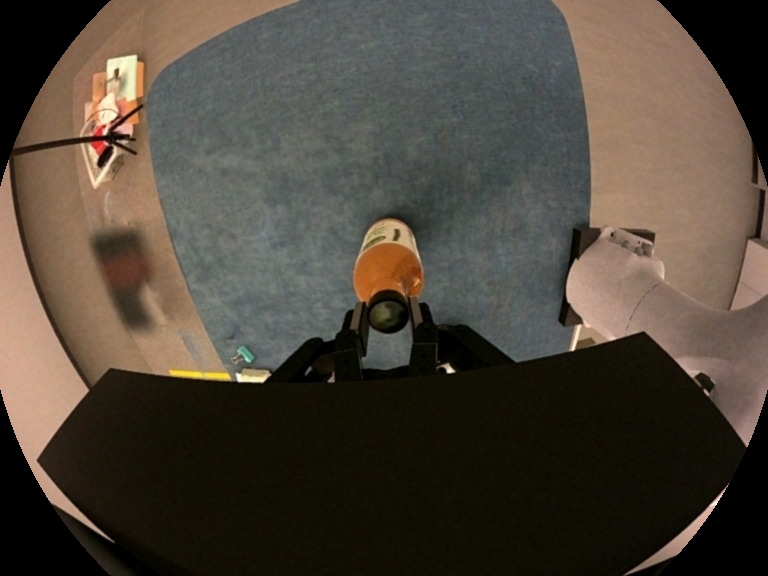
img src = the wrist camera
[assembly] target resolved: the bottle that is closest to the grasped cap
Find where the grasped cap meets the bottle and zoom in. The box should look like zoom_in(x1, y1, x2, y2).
zoom_in(350, 260, 450, 360)
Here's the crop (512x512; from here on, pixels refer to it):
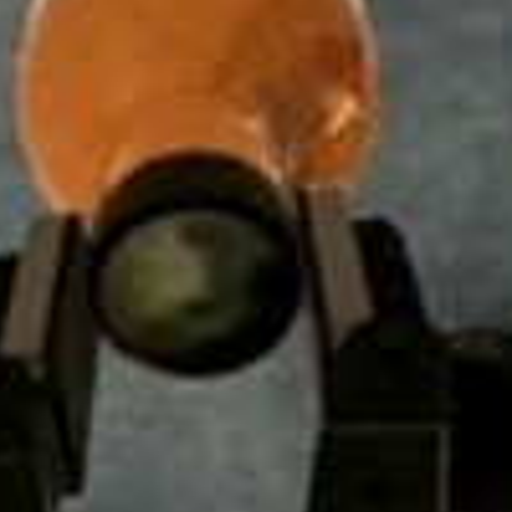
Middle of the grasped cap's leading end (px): (194, 240)
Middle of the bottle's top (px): (192, 224)
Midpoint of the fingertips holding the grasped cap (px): (194, 282)
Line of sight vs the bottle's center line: 28 degrees
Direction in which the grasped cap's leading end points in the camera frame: [0.03, -0.43, 0.90]
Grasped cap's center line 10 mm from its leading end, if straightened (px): (193, 275)
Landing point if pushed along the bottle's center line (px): (195, 214)
